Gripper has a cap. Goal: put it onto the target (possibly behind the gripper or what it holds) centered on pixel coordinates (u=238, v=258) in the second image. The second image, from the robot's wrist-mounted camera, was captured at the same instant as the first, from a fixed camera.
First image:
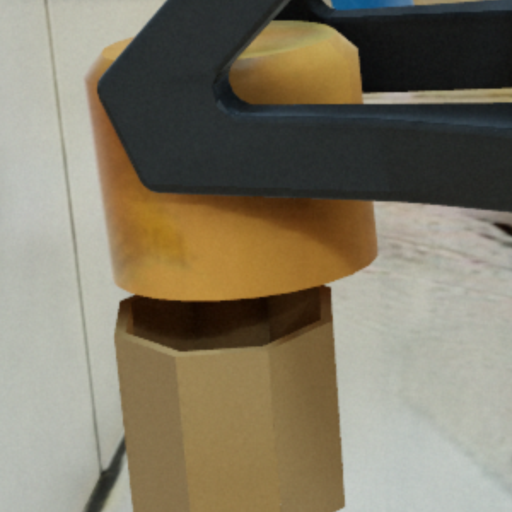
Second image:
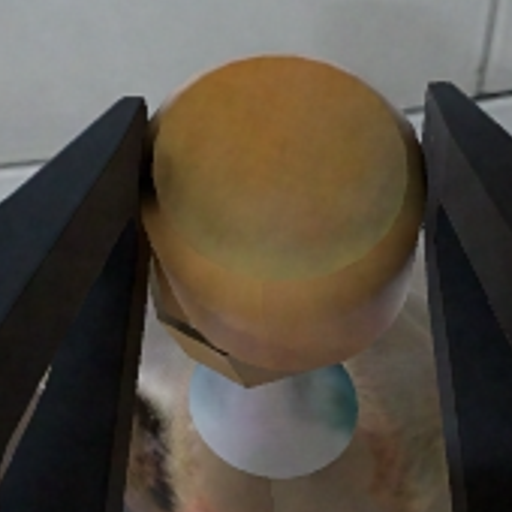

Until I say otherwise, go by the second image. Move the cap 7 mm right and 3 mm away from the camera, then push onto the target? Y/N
No. That move goes the wrong way. Swing the cap's top 6.3 degrees left, pivoting on its leading end. Move the cap 7 mm left and 3 mm away from the camera. Then slide it straight on.
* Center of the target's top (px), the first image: (224, 310)
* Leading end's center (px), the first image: (245, 262)
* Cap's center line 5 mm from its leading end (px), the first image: (241, 224)
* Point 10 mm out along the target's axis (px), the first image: (217, 235)
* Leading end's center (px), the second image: (289, 254)
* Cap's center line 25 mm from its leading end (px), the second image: (293, 176)
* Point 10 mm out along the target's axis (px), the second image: (228, 235)
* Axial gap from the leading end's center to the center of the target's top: 3 mm
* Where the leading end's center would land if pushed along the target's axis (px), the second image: (291, 262)
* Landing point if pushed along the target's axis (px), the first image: (247, 287)

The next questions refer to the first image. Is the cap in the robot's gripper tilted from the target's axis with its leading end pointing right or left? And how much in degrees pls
Right, 0.8 degrees

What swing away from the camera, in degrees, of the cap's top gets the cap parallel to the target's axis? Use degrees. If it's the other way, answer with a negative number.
-6.3

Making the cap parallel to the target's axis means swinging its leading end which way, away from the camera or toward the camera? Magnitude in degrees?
Away, 6.3 degrees
